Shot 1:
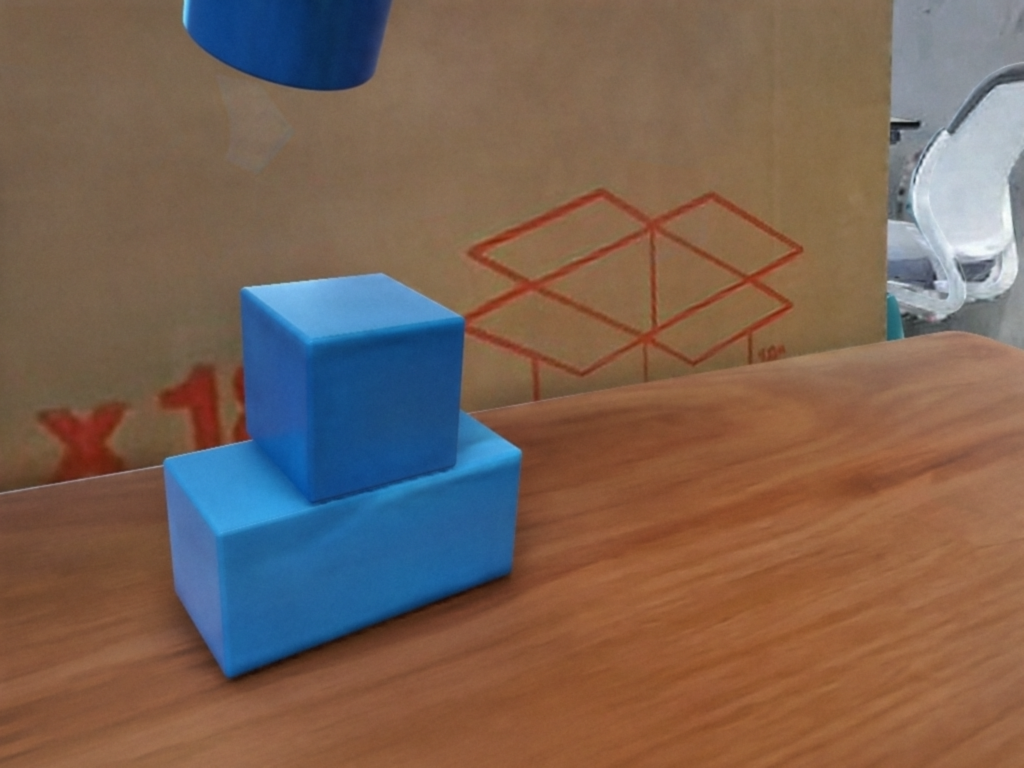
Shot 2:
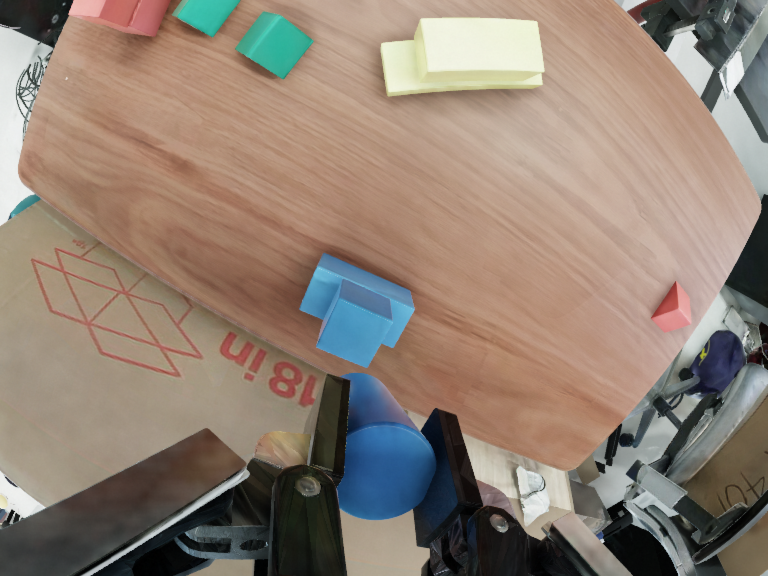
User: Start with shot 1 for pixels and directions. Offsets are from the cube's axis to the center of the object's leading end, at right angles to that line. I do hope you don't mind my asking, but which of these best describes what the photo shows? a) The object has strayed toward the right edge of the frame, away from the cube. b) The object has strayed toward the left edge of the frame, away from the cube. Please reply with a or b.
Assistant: b
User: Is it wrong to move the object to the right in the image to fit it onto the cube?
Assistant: No
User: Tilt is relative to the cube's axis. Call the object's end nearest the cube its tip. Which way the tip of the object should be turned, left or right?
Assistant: It should be turned to the right.
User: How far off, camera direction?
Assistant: 6 mm too far from the camera.
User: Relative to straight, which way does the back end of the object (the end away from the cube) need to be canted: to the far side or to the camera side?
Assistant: Far side
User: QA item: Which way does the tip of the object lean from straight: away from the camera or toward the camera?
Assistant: The tip leans 21° away from the camera.
